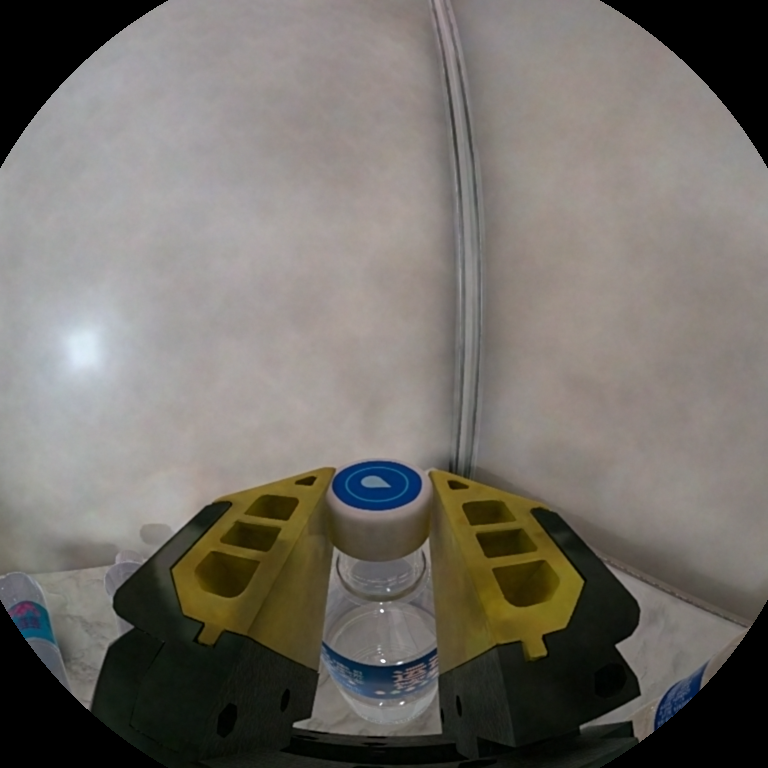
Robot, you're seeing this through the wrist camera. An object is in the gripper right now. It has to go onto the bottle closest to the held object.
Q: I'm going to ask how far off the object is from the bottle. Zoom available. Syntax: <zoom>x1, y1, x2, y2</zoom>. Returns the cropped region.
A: <zoom>310, 440, 490, 620</zoom>
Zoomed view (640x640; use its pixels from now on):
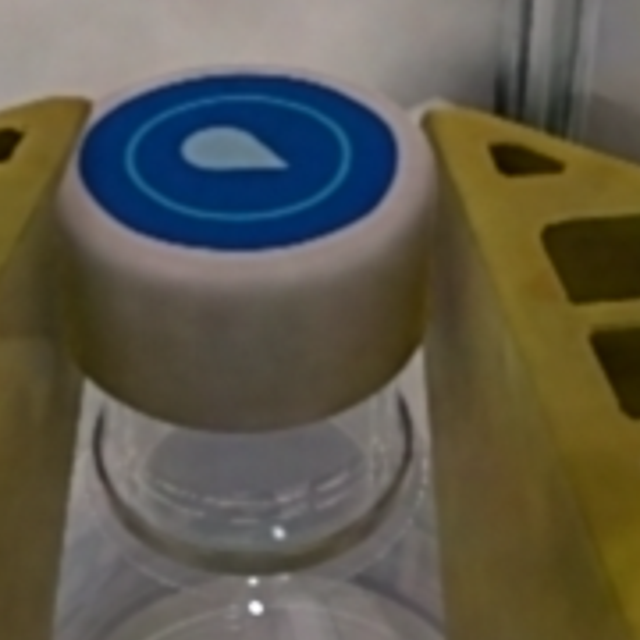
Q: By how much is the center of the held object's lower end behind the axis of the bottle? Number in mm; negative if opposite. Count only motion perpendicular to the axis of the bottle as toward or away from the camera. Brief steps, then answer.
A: Leading end at (243, 299), bottle at (246, 332)
Gap along the axis ≈ 5.8 mm
Pushed straight on, it lands at (246, 347)
Its miss has a component of 14.3 px toward the viewer
Scale that way ≈ 7.81 px/mm
Offset = 14.3 / 7.81 = 1.8 mm
So: -1.8
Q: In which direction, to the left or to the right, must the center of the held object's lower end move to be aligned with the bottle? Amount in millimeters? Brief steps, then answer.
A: Leading end at (243, 299), bottle at (246, 332)
Gap along the axis ≈ 5.8 mm
Pushed straight on, it lands at (246, 347)
Its miss has a component of 1.5 px to the left
Scale that way ≈ 11.55 px/mm
Offset = 1.5 / 11.55 = 0.1 mm
So: 0.1 mm right
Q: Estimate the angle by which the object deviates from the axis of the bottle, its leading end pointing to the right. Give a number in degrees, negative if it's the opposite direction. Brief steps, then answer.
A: Leading end at (243, 299)
10 mm back along its center line: (240, 206)
If it were straight, that would be at (238, 207)
The difference has a component of 1.9 px to the right
At about 12.8 px/mm, that's 1.9 / 12.8 = 0.1 mm
Its top leans asin(0.1 / 10) = 1° that way, so its leading end points to the left
So: -1
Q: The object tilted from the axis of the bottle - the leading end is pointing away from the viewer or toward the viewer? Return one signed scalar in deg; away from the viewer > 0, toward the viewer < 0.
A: -1
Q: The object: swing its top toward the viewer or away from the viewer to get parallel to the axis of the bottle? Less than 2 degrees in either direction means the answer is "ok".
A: ok
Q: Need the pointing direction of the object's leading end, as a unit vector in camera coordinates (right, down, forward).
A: [0.02, 0.96, 0.27]
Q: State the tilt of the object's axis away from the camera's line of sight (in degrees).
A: 48
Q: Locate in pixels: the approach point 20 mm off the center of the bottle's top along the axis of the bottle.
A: (236, 151)
